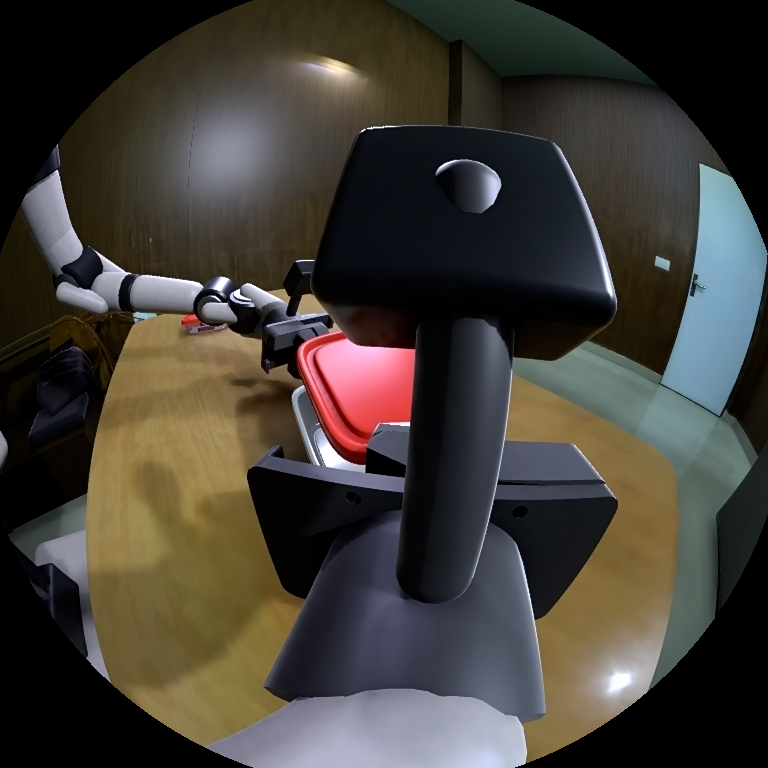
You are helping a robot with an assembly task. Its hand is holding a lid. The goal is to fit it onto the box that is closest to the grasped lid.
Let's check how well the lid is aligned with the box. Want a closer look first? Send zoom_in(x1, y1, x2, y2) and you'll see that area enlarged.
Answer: zoom_in(180, 220, 560, 600)
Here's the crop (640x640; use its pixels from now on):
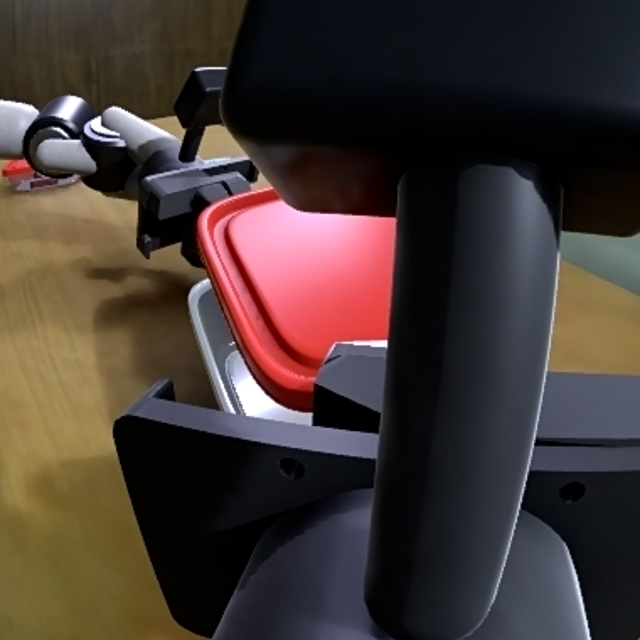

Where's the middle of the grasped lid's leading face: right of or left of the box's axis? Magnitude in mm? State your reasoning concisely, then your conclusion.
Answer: Bottom at (339, 262), box at (314, 329)
Gap along the axis ≈ 40.2 mm
Pushed straight on, it lands at (335, 330)
Its miss has a component of 21.0 px right
Scale that way ≈ 1.93 px/mm
Offset = 21.0 / 1.93 = 10.9 mm
=> Right, 10.9 mm

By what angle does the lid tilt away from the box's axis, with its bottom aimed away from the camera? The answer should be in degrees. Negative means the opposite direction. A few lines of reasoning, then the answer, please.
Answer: Bottom at (339, 262)
10 mm back along its center line: (339, 244)
If it were straight, that would be at (340, 243)
The difference has a component of 1.4 px towards the camera
At about 0.93 px/mm, that's 1.4 / 0.93 = 1.5 mm
Its upper end leans asin(1.5 / 10) = 9° that way, so its bottom points away from the camera
=> +9

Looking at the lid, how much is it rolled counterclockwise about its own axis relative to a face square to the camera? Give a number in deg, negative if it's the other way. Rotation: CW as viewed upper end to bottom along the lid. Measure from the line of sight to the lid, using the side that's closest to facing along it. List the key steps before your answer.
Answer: Across its bottom, its midline runs from (216, 298) to (442, 232)
Square to the camera, that would run from (215, 264) to (463, 260)
So it's rolled about 25° counterclockwise
=> +25

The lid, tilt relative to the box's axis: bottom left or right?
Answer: Right
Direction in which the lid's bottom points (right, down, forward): [0.01, 0.79, 0.61]
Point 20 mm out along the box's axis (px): (315, 296)
